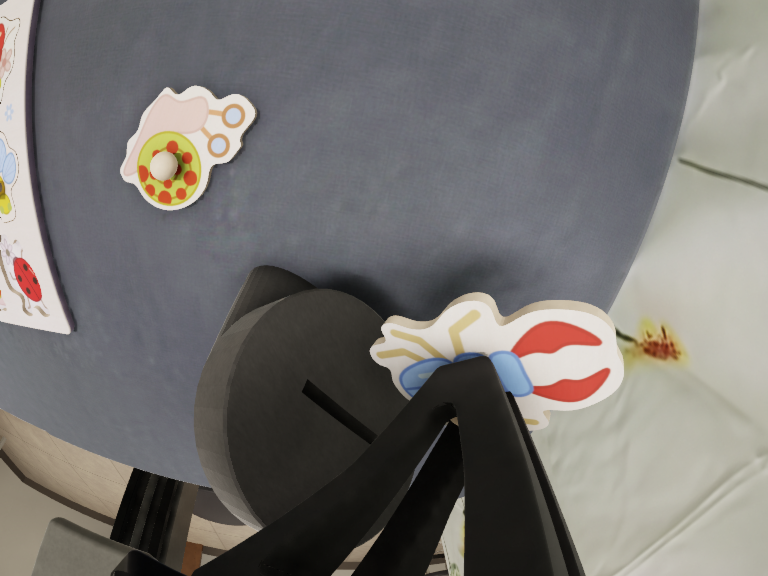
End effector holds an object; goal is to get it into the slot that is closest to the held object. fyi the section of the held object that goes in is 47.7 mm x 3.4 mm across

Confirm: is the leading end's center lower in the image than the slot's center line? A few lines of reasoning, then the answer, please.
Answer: Leading end at (399, 386), slot at (350, 421)
Gap along the axis ≈ 24.8 mm
Pushed straight in, it lands at (343, 391)
Its miss has a component of 30.6 px toward the top of the picture
Scale that way ≈ 2.69 px/mm
Offset = 30.6 / 2.69 = 11.4 mm
=> no
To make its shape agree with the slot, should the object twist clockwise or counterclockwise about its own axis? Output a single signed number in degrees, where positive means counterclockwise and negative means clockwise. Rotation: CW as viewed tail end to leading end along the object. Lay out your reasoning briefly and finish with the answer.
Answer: Across its leading end, its midline runs from (369, 346) to (426, 419)
Matched to the slot, that would run from (363, 356) to (429, 410)
So it's rolled about 13° clockwise
=> 13
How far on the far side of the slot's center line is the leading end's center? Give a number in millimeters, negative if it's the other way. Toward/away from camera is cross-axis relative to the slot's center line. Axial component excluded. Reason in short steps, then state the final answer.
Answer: Leading end at (399, 386), slot at (350, 421)
Gap along the axis ≈ 24.8 mm
Pushed straight in, it lands at (343, 391)
Its miss has a component of 5.5 px to the near side
Scale that way ≈ 1.87 px/mm
Offset = 5.5 / 1.87 = 2.9 mm
=> -2.9
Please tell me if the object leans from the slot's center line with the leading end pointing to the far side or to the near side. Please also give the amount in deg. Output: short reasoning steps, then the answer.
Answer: If it were straight, the object would be seen about 56° from end-on
It's seen about 47° from end-on
Its tail end leans 56 - 47 = 9° to the near side, so its leading end points to the far side
=> 9° to the far side
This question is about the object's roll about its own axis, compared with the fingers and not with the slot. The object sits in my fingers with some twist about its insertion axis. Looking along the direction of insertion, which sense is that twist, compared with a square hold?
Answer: Clockwise
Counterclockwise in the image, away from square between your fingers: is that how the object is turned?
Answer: No
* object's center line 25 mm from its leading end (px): (466, 377)
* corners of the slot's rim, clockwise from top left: (307, 378), (388, 443), (384, 454), (301, 392)
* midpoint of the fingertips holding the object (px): (476, 379)
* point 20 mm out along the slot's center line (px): (394, 421)
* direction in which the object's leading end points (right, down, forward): [-0.69, 0.28, 0.67]
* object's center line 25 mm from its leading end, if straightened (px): (472, 377)
